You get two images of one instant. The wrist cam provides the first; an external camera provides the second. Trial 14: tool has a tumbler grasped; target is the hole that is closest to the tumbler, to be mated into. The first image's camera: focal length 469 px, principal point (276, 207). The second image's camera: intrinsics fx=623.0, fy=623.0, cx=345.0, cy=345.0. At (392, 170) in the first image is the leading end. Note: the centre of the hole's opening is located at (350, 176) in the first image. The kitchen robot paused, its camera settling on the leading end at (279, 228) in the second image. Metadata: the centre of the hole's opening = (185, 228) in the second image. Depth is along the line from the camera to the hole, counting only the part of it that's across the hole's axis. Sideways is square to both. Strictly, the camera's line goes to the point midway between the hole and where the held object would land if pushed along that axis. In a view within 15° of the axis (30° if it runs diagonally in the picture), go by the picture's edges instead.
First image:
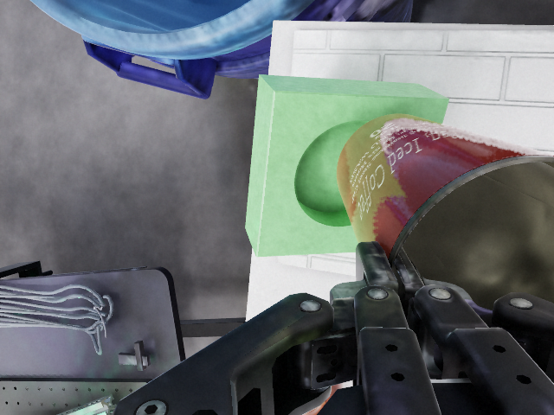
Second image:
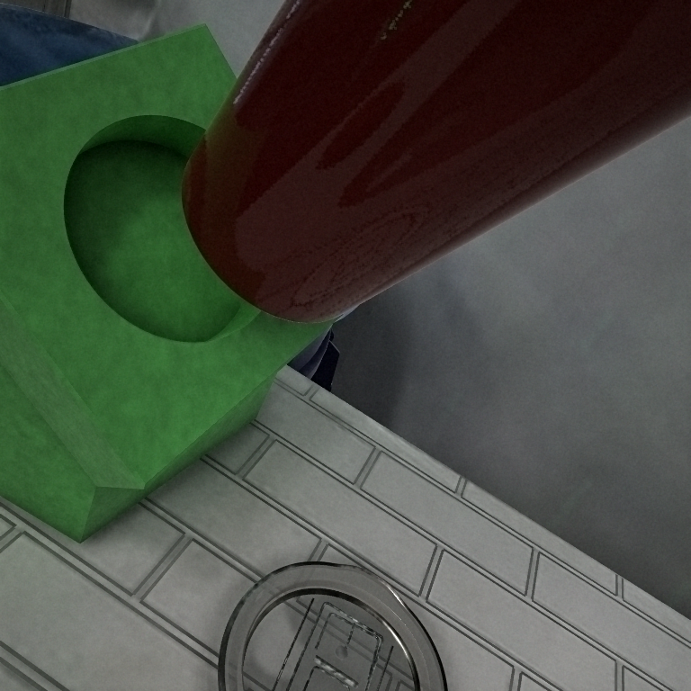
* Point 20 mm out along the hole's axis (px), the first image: (362, 189)
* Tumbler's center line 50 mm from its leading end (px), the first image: (420, 196)
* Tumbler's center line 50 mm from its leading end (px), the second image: (379, 132)
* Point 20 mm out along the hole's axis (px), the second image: (215, 209)
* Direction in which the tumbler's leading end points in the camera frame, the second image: [-0.61, 0.38, 0.70]
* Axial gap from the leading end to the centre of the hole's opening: 24 mm
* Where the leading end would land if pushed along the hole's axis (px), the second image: (240, 247)
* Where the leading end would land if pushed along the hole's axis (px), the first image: (375, 155)
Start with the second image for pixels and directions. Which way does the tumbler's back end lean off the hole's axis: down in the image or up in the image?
Up
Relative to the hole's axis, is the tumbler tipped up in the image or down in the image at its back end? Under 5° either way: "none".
Up
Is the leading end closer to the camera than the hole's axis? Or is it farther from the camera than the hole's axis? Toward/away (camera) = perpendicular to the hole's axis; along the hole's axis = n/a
Farther
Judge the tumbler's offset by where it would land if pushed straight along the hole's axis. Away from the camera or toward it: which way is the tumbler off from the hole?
away
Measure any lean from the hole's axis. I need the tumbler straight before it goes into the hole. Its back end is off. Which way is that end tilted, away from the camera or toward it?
Away from the camera.
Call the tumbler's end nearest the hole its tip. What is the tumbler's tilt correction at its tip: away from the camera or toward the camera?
The tip needs 7.4° away from the camera.
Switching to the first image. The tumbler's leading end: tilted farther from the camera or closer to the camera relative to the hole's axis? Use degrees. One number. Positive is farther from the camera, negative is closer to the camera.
14.0
